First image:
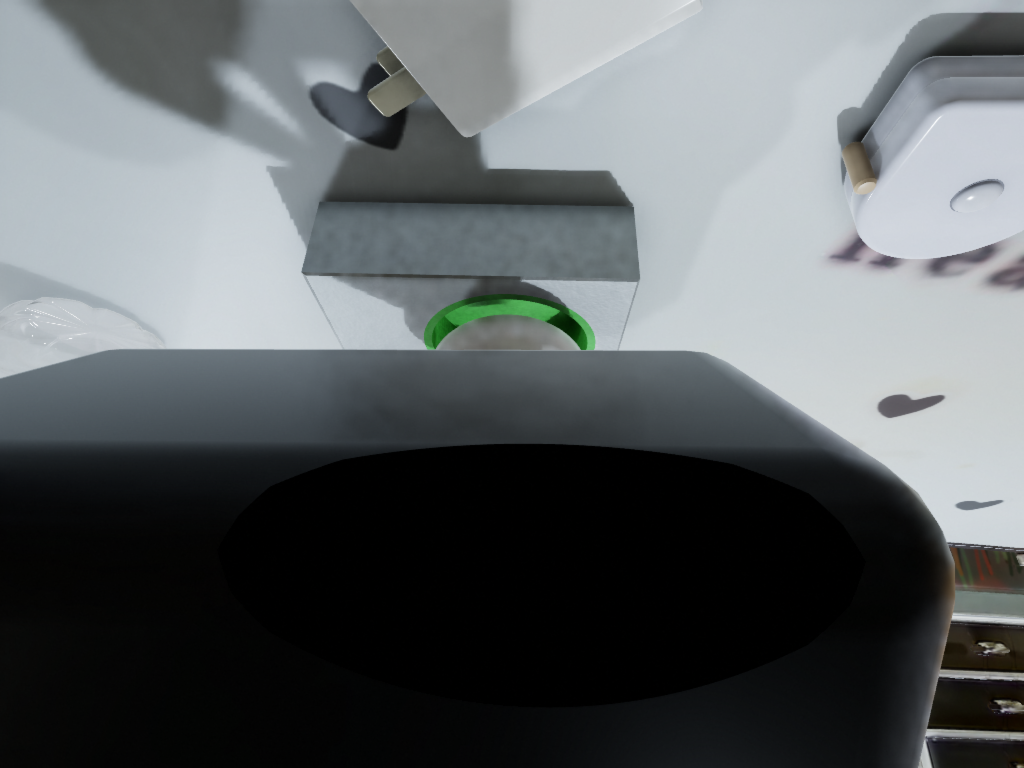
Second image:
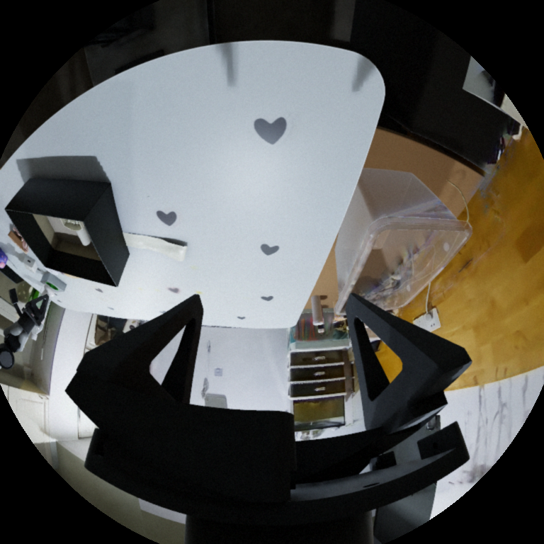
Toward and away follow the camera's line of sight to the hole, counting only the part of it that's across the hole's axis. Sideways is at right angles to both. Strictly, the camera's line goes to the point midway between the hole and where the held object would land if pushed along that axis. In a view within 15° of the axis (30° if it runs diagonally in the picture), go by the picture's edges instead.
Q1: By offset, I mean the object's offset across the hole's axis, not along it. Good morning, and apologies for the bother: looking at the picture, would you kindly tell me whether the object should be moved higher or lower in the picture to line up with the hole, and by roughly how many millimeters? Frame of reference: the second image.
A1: Lower, by 2.9 mm
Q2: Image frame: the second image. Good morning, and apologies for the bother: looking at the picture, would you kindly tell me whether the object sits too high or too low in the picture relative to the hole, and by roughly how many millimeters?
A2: Too high, by 2.9 mm
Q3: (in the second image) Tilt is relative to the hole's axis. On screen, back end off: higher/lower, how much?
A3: Higher, 18°
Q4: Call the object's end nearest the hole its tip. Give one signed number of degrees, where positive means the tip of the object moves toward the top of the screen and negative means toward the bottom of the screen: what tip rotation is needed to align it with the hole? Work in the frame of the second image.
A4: 18
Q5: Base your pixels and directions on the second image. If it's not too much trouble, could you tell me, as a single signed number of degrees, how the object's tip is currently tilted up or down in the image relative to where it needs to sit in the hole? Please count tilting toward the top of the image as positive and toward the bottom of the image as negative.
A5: -18°
